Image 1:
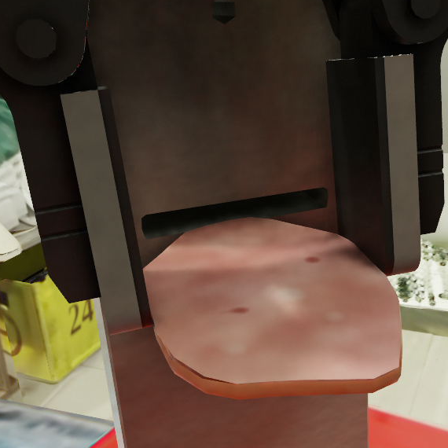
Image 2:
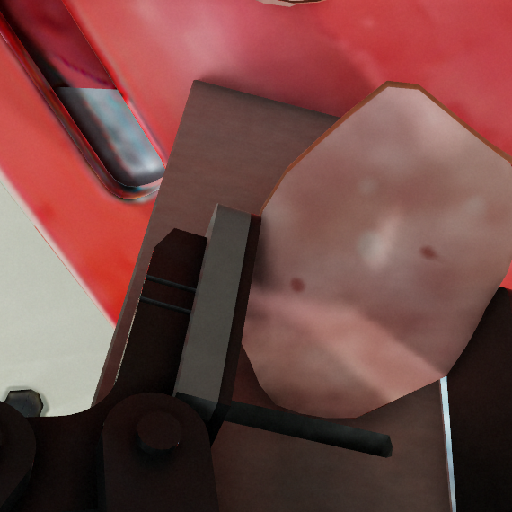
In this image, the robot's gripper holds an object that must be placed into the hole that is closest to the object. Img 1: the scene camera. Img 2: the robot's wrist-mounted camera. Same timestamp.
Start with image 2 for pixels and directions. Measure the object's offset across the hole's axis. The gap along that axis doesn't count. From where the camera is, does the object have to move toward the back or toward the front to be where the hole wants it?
front
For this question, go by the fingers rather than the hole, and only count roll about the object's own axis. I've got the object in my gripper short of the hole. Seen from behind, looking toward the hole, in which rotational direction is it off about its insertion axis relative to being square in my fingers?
Counter-clockwise
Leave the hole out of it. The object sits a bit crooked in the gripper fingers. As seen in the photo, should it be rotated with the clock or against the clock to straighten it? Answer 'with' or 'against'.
with
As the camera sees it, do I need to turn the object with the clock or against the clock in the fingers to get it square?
with
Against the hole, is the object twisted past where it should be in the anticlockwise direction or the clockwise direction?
anticlockwise
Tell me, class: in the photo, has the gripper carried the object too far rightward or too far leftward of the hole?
It has carried it too far rightward.
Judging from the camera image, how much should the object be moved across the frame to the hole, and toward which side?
6 mm toward the left
